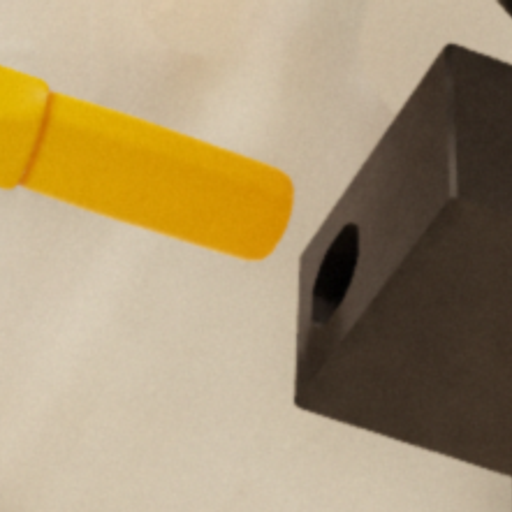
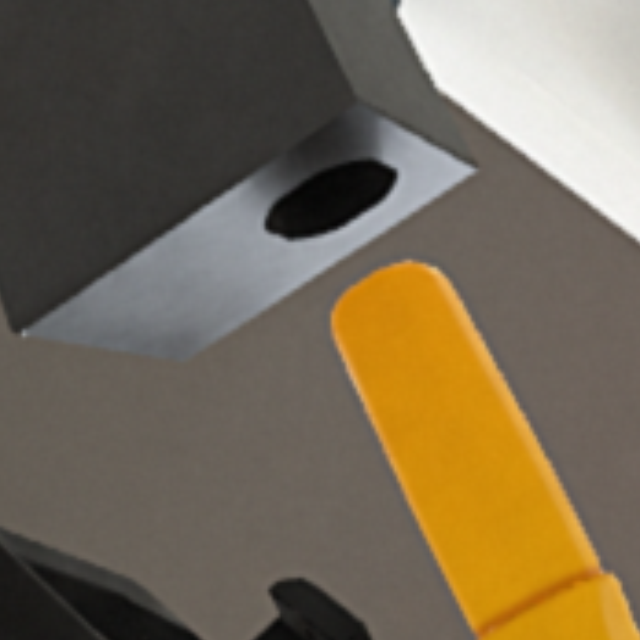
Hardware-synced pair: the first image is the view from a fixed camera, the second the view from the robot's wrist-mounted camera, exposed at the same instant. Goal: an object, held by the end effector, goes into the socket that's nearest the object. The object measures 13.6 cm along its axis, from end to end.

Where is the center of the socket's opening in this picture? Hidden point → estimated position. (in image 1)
(334,274)
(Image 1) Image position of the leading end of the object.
(281,221)
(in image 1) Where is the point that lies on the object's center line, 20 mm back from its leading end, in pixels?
(119,167)
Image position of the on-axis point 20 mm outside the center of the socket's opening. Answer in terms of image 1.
(174,221)
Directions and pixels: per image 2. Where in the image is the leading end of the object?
(379,285)
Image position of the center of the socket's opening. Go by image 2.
(332,200)
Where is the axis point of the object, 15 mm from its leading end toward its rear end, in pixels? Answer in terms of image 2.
(454,434)
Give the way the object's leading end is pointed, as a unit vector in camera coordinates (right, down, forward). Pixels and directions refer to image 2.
[-0.44, -0.80, 0.40]
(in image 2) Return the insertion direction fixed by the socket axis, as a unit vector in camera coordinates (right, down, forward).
[-0.42, -0.81, 0.41]
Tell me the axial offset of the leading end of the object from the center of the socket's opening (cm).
0.74 cm
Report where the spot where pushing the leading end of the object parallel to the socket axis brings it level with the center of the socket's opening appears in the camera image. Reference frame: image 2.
(347,217)
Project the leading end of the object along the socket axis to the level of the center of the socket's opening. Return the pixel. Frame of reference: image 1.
(339,240)
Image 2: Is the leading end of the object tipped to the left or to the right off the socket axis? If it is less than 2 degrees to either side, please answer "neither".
neither
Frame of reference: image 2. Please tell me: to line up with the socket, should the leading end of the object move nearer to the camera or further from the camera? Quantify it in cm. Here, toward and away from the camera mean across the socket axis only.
nearer, 0.47 cm
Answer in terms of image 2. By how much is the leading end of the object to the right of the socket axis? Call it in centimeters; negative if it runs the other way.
0.06
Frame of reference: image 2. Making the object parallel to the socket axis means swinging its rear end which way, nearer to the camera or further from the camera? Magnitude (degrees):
0 degrees
